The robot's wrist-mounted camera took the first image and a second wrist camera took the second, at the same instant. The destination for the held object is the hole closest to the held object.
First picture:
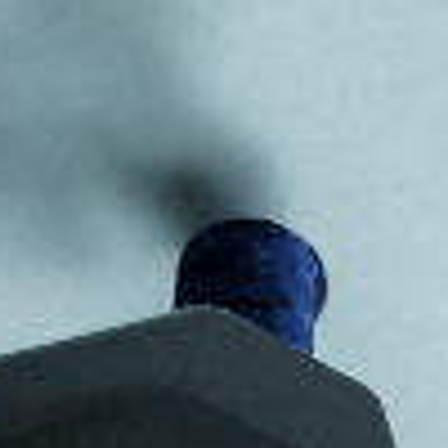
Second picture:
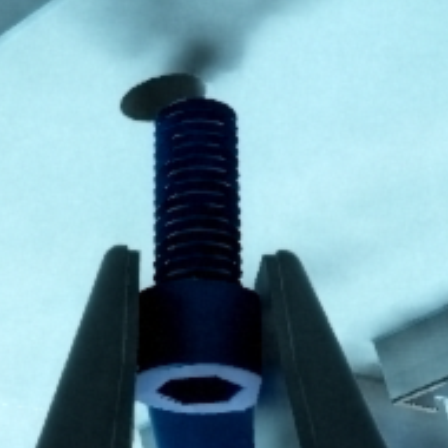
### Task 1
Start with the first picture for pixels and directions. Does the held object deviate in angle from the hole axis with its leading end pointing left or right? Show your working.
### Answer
Leading end at (246, 271)
10 mm back along its center line: (238, 376)
If it were straight, that would be at (267, 350)
The difference has a component of 34.6 px left
At about 17.78 px/mm, that's 34.6 / 17.78 = 1.9 mm
Its back end leans asin(1.9 / 10) = 11° that way, so its leading end points right
Answer: right

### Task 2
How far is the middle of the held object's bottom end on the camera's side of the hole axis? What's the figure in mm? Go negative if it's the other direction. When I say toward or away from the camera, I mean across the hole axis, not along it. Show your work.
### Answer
The first picture: leading end at (246, 271), hole at (252, 290)
The second picture: leading end at (195, 116), hole at (163, 98)
Let g be the gap along the axis, d the offset away from the first picture's camera, and s the offset to the right in the first picture
s ≈ -0.1 mm
In the first picture it looks -1.2 mm out along the axis: 0.46 g + 0.89 d = -1.2
In the second picture it looks 2.5 mm out along the axis: 0.87 g + 0.32 d + 0.37 s = 2.5
Solving: g = 4.2 mm, d = -3.5 mm
Answer: +3.5

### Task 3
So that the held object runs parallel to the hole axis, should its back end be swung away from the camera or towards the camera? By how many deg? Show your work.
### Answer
Leading end at (246, 271)
10 mm back along its center line: (238, 376)
If it were straight, that would be at (267, 350)
The difference has a component of 19.5 px away from the camera
At about 15.56 px/mm, that's 19.5 / 15.56 = 1.3 mm
Its back end leans asin(1.3 / 10) = 7° that way, so its leading end points towards the camera
Answer: towards, 7 degrees
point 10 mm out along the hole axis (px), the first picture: (273, 367)
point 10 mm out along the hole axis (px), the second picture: (185, 183)
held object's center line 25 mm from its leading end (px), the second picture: (196, 354)
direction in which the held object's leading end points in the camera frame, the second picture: [0.03, -0.83, 0.55]
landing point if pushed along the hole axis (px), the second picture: (186, 81)
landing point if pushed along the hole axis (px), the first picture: (238, 241)

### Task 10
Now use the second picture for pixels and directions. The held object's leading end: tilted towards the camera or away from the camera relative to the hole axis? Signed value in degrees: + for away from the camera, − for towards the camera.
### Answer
+4

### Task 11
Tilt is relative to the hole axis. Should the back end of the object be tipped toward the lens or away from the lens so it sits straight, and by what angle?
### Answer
Away from the lens, 4°
